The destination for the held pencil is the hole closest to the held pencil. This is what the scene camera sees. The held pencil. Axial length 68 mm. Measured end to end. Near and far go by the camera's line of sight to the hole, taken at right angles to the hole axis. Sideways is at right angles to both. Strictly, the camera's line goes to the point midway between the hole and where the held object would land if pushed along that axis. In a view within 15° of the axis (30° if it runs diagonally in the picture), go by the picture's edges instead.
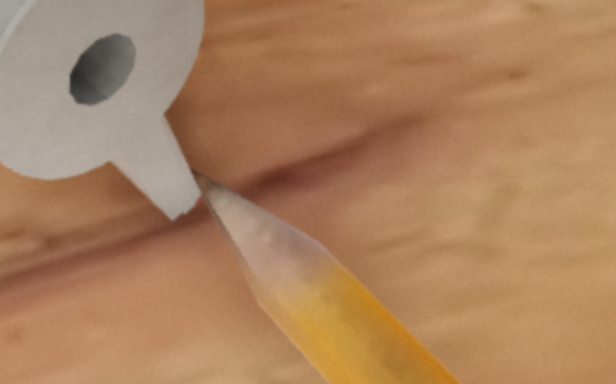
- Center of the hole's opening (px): (103, 70)
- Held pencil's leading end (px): (189, 167)
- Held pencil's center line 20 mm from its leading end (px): (346, 333)
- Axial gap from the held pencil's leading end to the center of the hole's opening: 14.3 mm
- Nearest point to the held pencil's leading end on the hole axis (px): (195, 149)
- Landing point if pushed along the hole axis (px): (99, 87)

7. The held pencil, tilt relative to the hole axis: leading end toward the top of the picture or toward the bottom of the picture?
Up

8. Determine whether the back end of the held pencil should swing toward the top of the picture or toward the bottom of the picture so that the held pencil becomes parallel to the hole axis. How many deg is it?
Up, 5°

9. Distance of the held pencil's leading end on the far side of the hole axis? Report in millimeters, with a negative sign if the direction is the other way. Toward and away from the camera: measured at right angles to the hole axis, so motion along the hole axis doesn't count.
1.4

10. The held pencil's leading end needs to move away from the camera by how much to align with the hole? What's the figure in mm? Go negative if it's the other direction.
-1.4
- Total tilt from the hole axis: 5°
